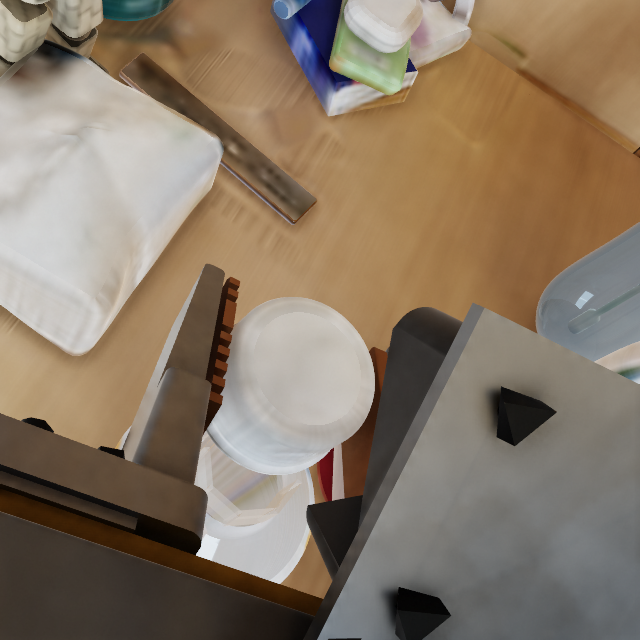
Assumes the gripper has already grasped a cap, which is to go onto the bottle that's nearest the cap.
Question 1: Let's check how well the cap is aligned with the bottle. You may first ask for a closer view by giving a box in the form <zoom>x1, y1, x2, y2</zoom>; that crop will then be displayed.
<zoom>90, 320, 380, 610</zoom>
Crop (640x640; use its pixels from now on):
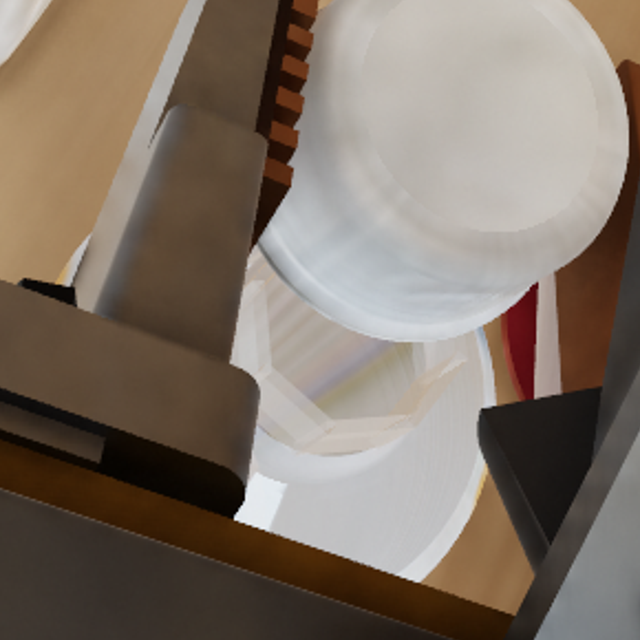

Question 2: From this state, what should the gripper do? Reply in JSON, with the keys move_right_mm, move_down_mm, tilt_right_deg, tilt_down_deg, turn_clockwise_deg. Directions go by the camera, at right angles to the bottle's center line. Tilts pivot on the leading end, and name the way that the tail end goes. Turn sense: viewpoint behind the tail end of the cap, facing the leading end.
{"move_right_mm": 8.0, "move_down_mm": 4.0, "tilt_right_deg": -5, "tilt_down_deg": 0, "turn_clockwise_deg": 0}

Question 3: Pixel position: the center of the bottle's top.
(361, 320)

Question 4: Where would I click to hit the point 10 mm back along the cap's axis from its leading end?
(446, 131)

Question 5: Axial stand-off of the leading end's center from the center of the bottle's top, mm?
36.6 mm

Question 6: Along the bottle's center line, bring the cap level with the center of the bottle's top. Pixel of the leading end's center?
(289, 275)
